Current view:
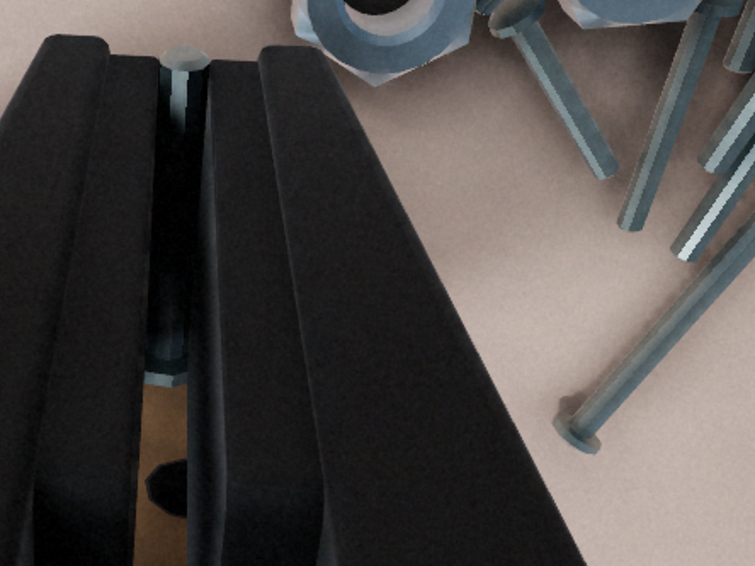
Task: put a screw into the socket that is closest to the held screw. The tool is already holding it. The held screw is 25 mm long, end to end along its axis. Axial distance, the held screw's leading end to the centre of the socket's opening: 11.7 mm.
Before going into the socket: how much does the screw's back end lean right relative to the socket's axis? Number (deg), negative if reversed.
-1
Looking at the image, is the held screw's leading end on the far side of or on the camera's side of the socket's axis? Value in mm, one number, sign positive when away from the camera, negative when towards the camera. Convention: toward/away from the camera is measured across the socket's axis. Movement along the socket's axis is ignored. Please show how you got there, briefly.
Leading end at [165, 372], socket at [192, 488]
Gap along the axis ≈ 11.7 mm
Pushed straight in, it lands at [152, 498]
Its miss has a component of 14.1 px towards the camera
Scale that way ≈ 8.21 px/mm
Offset = 14.1 / 8.21 = 1.7 mm
=> -1.7
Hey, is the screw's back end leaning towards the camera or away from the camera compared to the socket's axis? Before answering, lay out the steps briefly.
If it were straight, the screw would be seen about 57° from end-on
It's seen about 49° from end-on
Its back end leans 57 - 49 = 8° towards the camera, so its leading end points away from the camera
=> Towards
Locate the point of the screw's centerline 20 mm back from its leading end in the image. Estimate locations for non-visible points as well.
[180, 126]
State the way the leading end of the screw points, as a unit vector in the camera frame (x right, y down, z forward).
[-0.03, 0.77, 0.63]
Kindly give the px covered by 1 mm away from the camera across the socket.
8.1
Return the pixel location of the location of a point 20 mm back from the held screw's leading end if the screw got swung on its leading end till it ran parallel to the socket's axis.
[190, 108]
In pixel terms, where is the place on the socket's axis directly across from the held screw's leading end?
[207, 364]
